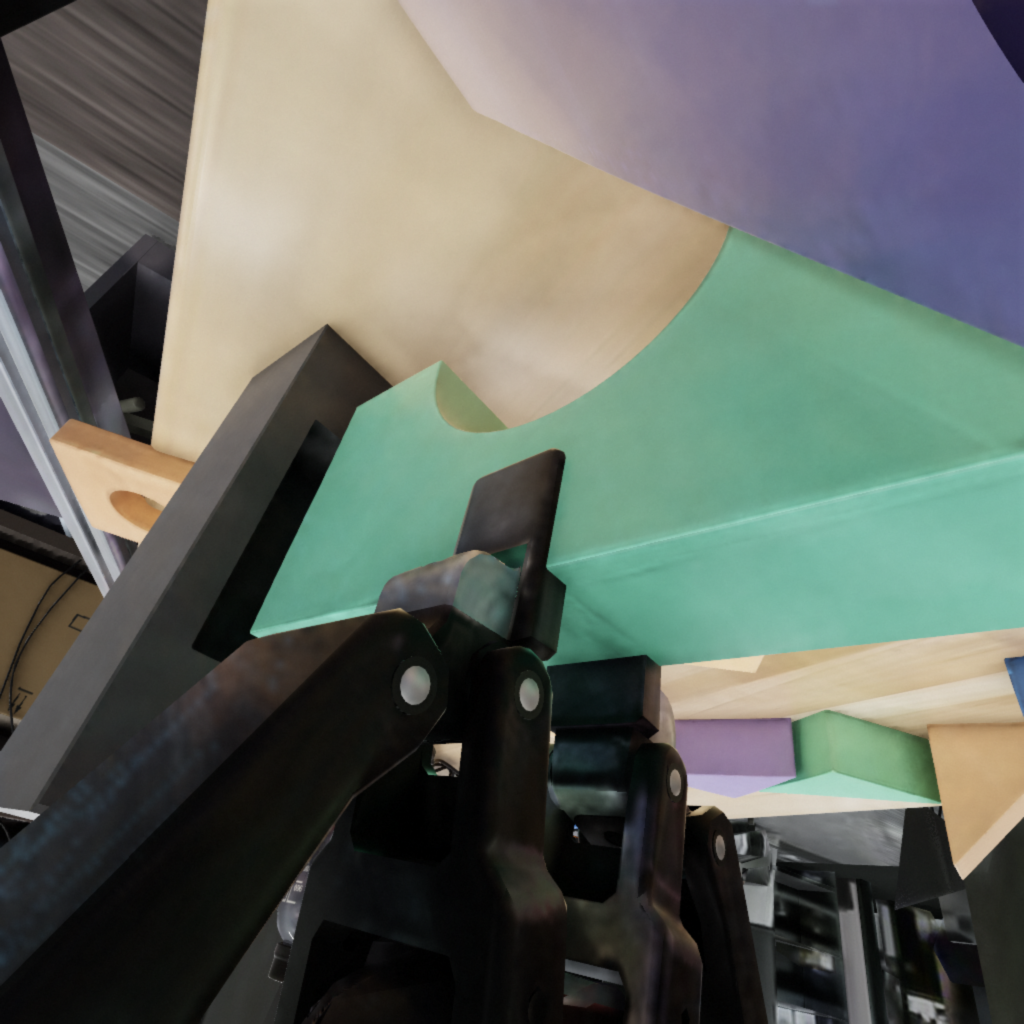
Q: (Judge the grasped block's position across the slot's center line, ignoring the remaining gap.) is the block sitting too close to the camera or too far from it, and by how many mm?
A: too far from the camera, 6.6 mm

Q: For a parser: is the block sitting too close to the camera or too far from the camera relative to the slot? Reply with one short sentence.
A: It is too far from the camera.

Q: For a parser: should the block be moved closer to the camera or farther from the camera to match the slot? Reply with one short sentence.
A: It should be moved closer to the camera.
